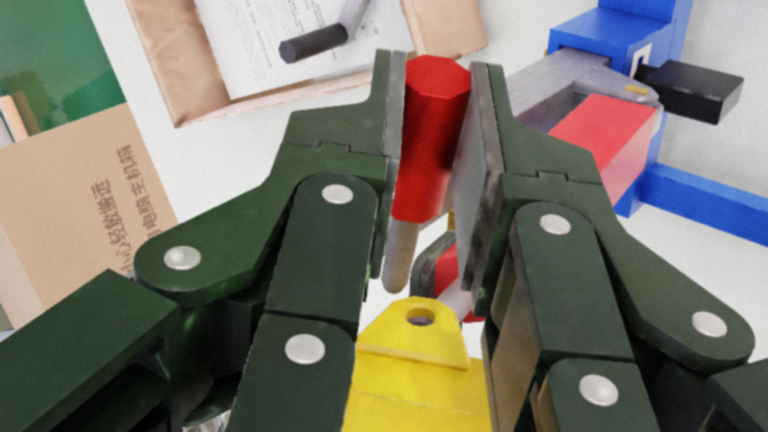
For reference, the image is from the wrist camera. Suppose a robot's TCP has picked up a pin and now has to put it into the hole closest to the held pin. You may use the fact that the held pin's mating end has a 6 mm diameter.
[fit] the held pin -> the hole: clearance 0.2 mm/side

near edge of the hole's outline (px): (420, 324)
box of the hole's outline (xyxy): [405, 305, 436, 324]
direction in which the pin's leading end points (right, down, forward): [-0.12, 0.70, 0.70]
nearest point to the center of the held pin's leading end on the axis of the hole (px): (421, 305)
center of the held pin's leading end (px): (393, 286)
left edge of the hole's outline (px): (405, 314)
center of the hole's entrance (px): (420, 315)
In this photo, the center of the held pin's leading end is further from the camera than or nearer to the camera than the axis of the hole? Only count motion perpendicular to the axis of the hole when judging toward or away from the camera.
further
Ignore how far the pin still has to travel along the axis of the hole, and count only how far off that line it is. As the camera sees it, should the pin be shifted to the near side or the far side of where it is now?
the near side
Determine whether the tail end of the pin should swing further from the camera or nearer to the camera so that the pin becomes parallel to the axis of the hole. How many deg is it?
14° further
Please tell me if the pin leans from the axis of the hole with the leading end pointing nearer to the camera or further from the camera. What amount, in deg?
14° further
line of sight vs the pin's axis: 41°
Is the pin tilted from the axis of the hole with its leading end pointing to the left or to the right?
left
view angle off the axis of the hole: 53°
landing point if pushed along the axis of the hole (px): (392, 295)
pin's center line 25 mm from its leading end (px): (409, 204)
